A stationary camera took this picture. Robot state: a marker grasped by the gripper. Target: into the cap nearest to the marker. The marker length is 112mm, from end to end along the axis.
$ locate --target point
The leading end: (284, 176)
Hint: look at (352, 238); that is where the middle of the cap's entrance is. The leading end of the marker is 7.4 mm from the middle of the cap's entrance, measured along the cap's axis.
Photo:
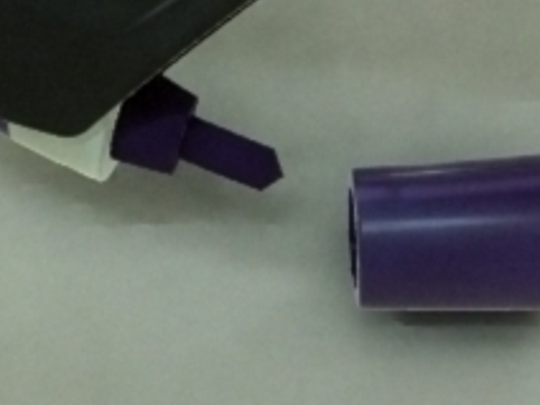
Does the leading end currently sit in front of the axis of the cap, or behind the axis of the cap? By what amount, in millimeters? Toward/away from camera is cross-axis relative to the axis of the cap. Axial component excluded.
Hard to tell from this view: probably between 4.0 mm in front and 10.0 mm behind. I'd look again from closer, or from another side.
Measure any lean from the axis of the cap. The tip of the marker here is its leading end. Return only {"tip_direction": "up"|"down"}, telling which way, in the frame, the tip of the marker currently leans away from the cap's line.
{"tip_direction": "down"}
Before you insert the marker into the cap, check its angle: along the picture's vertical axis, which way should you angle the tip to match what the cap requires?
Up
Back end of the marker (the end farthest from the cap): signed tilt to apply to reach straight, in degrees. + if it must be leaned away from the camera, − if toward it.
7°
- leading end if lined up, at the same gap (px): (285, 238)
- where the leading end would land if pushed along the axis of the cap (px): (348, 177)
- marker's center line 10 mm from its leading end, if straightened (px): (197, 173)
